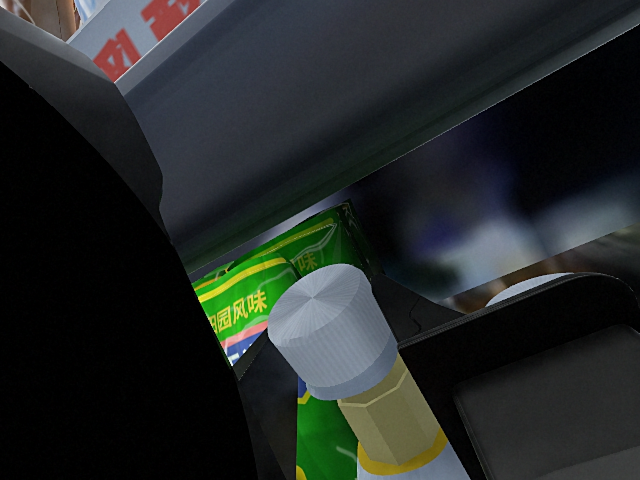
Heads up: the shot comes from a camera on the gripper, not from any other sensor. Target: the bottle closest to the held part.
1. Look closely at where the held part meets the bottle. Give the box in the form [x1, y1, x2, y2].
[250, 250, 440, 440]
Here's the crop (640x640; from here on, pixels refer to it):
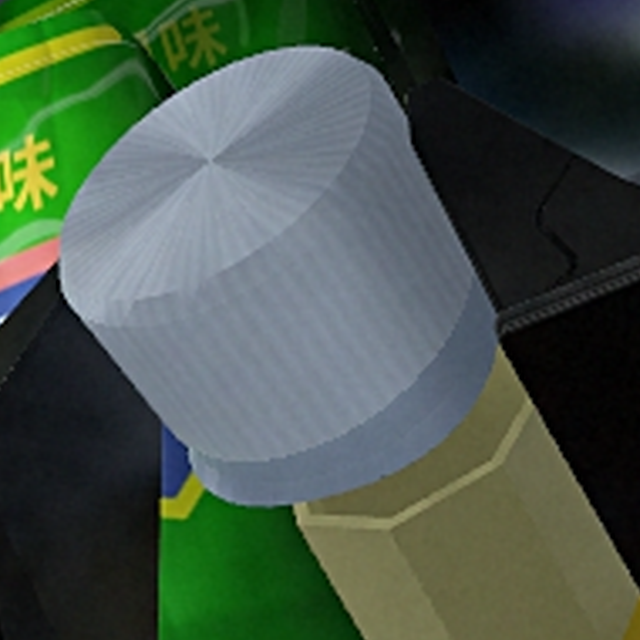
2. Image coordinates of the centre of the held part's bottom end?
[336, 345]
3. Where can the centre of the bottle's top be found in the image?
[410, 423]
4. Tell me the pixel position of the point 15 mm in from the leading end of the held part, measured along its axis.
[267, 244]
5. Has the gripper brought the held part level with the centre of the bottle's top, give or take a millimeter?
No
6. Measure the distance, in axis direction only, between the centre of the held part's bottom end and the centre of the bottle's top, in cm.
1.12 cm
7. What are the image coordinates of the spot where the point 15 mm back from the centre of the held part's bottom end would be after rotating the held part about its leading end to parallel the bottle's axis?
[267, 224]
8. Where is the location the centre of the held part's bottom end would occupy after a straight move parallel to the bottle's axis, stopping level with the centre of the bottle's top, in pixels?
[388, 434]
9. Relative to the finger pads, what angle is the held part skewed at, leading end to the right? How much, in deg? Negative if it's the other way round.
+1
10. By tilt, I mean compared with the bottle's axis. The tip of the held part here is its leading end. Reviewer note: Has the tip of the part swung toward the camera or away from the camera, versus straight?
The tip has swung 15° away from the camera.
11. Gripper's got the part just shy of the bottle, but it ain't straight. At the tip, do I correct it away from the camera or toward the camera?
Toward
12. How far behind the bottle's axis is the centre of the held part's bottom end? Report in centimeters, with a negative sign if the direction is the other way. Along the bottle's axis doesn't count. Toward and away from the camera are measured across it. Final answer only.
+0.04
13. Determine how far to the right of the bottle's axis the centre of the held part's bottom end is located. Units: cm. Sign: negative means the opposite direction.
-0.26
